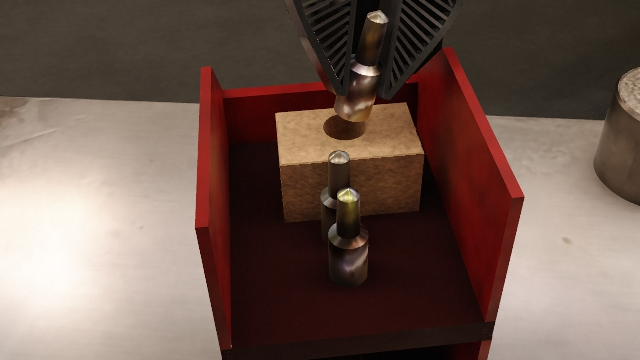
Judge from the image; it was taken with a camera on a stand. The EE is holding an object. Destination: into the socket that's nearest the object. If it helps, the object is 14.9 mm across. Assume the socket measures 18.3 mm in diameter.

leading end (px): x=352, y=110
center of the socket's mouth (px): x=345, y=126
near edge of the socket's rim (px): x=344, y=140
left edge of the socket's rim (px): x=323, y=126
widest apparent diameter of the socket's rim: 44 px
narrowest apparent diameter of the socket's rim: 27 px
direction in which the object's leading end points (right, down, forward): [-0.19, 0.74, 0.64]
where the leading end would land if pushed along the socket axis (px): x=351, y=134
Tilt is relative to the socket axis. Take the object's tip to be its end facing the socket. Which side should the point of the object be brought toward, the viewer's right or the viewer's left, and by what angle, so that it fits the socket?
The viewer's right, 13°
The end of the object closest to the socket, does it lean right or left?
It leans left.
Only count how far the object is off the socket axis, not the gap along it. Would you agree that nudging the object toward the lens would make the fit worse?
Yes
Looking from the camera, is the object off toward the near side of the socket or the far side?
Near side
